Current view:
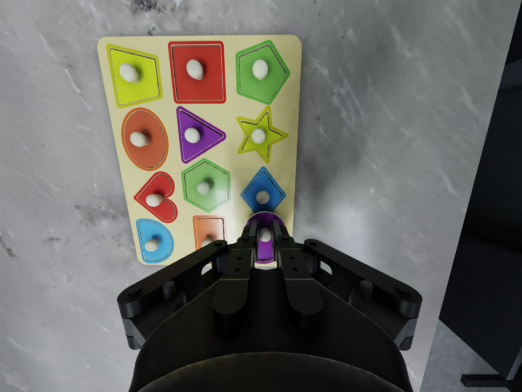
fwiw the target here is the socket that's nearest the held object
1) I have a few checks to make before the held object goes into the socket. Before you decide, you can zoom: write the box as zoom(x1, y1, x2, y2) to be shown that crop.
zoom(200, 180, 310, 290)
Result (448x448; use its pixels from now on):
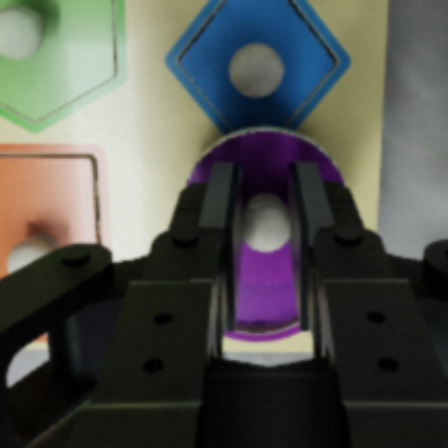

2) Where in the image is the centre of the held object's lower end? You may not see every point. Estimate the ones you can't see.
(265, 203)

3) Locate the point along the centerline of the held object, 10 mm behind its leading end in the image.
(265, 222)

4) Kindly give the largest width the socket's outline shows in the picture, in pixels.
155 px

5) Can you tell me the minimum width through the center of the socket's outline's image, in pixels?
140 px

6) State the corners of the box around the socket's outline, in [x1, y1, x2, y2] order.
[180, 192, 334, 333]

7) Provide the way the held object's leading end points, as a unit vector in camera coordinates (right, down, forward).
[0.03, -0.24, 0.97]

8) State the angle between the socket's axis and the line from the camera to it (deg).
30 deg

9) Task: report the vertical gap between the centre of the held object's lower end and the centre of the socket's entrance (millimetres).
7 mm

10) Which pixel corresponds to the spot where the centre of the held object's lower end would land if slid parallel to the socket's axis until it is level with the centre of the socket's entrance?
(265, 192)

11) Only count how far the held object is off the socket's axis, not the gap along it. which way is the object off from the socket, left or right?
right

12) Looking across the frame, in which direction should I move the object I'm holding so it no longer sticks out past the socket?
To the left.

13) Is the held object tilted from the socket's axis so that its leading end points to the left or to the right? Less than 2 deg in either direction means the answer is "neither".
neither

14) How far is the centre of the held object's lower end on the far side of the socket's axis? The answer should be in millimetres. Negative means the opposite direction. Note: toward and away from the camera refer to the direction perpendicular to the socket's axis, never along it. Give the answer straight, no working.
-21

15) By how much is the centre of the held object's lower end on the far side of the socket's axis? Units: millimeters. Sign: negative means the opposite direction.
-21
